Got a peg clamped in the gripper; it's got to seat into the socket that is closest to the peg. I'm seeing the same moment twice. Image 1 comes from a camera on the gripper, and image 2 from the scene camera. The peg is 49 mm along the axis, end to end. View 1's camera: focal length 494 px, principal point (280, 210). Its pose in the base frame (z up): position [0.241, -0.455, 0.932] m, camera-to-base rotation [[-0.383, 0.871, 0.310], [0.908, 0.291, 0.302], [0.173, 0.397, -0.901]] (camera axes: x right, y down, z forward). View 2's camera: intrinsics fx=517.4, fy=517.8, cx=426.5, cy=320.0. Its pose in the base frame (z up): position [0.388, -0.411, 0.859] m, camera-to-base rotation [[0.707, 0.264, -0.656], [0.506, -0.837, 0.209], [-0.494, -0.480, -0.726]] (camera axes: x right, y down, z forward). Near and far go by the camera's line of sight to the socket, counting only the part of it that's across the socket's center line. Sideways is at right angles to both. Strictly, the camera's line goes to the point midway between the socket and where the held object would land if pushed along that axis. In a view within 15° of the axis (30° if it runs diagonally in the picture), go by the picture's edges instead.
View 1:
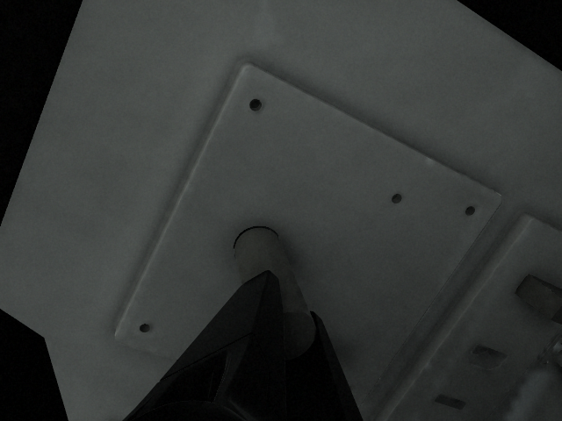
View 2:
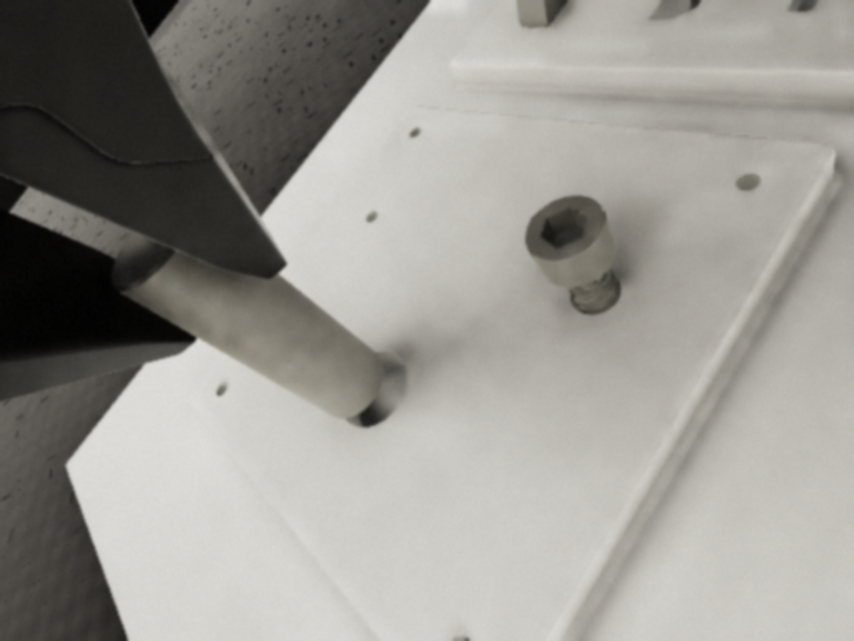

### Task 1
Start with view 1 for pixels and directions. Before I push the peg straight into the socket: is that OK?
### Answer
Not yet. Move the peg 2.2 mm away from the camera. Then guide it straight in.
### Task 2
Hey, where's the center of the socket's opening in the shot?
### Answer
(257, 248)
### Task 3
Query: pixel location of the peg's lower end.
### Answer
(257, 248)
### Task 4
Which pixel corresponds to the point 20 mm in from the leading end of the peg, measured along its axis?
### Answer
(267, 278)
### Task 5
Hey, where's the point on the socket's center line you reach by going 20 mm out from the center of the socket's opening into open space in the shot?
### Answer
(266, 277)
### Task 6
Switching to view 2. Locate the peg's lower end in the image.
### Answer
(353, 383)
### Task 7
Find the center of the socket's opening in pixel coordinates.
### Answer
(372, 387)
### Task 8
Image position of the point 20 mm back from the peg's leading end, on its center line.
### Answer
(288, 338)
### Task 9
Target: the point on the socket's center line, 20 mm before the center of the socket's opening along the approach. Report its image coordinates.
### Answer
(311, 346)
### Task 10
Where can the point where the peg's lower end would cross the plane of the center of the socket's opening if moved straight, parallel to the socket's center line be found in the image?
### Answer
(364, 390)
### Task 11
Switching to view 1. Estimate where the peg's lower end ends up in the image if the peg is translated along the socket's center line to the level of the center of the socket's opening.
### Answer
(256, 243)
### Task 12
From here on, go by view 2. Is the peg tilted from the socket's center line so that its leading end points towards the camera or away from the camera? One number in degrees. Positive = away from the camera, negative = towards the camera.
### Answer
-1
